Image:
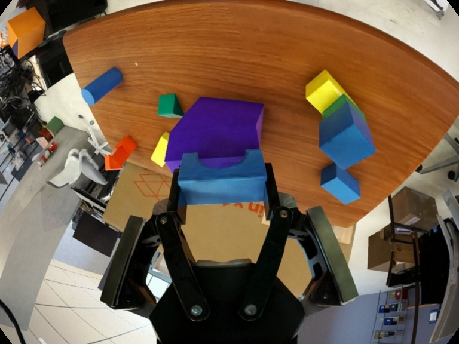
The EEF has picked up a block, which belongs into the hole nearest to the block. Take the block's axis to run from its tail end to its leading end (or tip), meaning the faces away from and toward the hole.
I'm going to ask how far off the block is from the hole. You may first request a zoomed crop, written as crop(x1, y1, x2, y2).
crop(120, 70, 320, 270)
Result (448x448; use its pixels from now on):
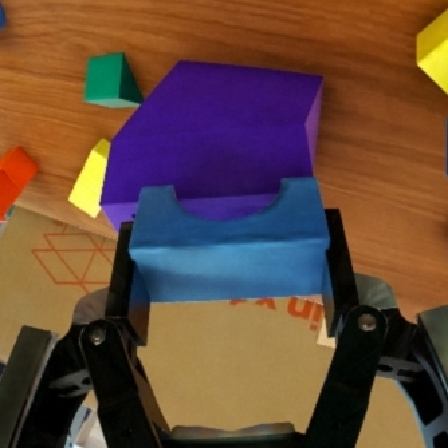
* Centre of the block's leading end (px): [231, 210]
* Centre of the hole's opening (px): [210, 228]
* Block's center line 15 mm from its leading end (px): [231, 241]
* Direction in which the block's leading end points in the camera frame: [-0.02, -0.73, 0.68]
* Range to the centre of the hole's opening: 18.4 cm
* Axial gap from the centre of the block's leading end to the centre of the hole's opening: 9.6 mm
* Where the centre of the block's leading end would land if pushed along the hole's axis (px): [231, 189]
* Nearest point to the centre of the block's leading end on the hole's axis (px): [209, 248]
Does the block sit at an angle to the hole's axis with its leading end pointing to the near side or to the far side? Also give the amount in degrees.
13 degrees to the far side
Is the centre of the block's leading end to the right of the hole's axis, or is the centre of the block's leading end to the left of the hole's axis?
Right
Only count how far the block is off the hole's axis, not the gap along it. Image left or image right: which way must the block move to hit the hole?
Image left
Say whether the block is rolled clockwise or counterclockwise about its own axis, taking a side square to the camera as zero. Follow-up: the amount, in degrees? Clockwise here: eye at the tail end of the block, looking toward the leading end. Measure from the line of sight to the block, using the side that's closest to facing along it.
5 degrees counterclockwise
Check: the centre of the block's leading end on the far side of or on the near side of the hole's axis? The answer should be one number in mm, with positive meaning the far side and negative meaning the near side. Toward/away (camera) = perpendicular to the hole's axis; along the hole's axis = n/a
-28.9
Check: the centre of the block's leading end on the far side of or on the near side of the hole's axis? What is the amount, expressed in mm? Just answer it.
28.9 mm to the near side
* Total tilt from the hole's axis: 13 degrees
